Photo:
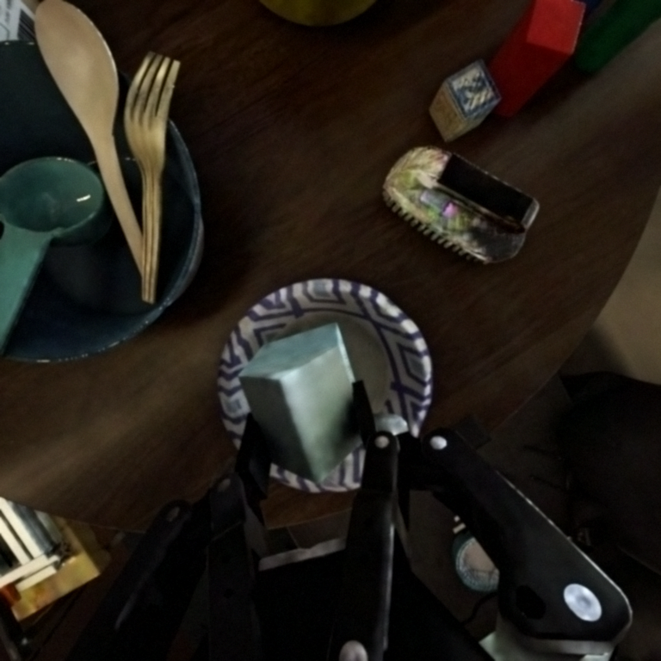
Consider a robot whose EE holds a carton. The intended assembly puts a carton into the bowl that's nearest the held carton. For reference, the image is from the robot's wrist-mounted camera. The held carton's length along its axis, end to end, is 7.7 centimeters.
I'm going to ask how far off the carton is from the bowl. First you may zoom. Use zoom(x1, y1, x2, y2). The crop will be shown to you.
zoom(150, 180, 550, 580)
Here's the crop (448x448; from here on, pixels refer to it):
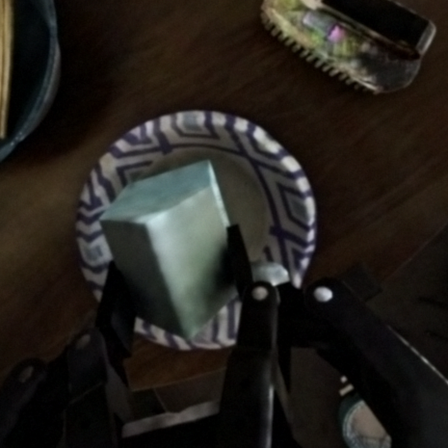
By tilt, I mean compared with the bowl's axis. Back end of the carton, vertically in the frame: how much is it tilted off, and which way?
10.1°, down
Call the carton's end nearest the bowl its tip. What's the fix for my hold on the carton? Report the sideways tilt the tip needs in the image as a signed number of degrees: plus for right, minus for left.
-1.9°
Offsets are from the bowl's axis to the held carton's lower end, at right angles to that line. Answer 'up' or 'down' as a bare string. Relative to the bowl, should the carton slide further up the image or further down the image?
down
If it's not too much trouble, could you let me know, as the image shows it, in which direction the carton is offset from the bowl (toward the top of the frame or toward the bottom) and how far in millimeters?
Toward the top of the frame, 15.8 mm
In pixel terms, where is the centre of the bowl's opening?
[198, 234]
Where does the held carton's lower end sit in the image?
[181, 211]
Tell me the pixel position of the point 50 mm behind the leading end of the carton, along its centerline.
[174, 251]
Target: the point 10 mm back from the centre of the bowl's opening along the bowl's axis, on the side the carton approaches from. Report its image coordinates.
[198, 239]
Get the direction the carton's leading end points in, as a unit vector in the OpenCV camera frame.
[0.00, -0.23, 0.97]
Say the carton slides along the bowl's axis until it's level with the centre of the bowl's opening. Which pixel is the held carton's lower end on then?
[181, 209]
